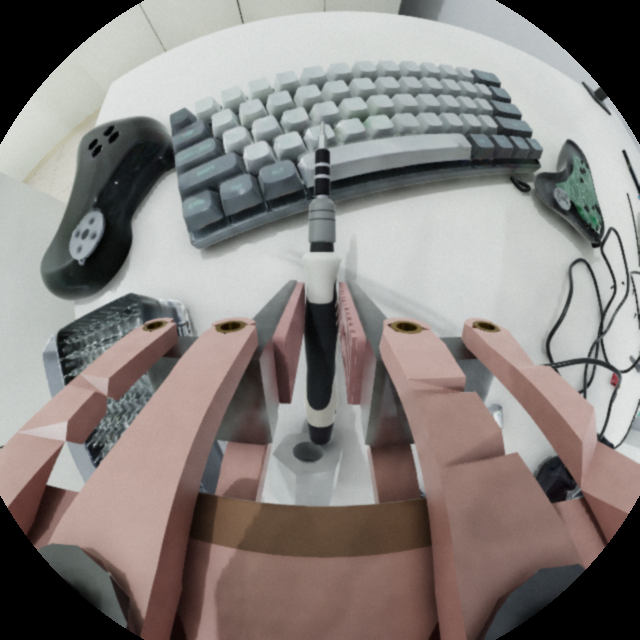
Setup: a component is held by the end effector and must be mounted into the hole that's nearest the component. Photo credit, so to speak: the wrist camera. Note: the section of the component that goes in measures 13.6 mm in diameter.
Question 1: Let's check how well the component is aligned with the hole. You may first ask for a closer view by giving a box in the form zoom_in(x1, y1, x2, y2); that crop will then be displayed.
zoom_in(270, 360, 400, 490)
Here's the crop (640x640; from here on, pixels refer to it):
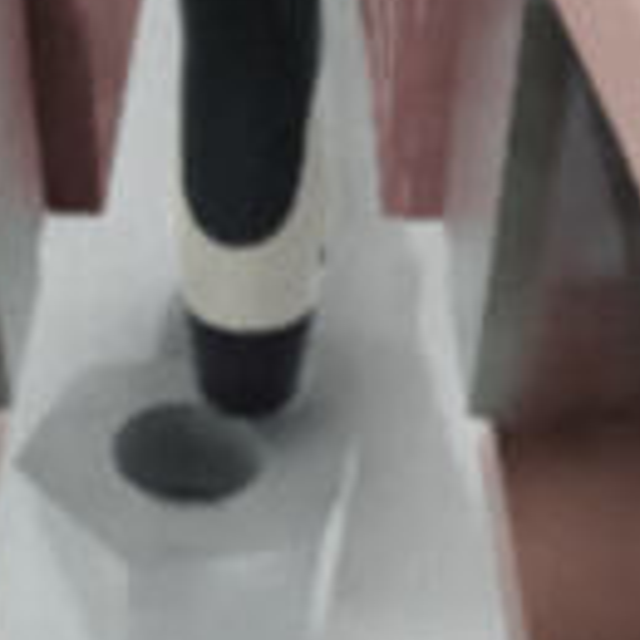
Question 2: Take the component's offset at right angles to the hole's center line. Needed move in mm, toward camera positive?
8.2 mm
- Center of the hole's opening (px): (188, 450)
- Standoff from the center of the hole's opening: 1.1 mm
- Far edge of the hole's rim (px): (194, 402)
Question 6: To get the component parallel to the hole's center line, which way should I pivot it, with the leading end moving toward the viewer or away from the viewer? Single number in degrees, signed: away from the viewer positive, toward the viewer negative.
-1.4
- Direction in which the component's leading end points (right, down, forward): [-0.01, 0.97, 0.23]
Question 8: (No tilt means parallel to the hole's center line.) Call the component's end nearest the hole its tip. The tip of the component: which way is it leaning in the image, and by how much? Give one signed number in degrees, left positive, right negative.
-4.2°
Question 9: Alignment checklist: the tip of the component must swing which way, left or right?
left
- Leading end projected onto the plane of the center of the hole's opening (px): (248, 406)
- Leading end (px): (249, 399)
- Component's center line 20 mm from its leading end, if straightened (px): (265, 249)
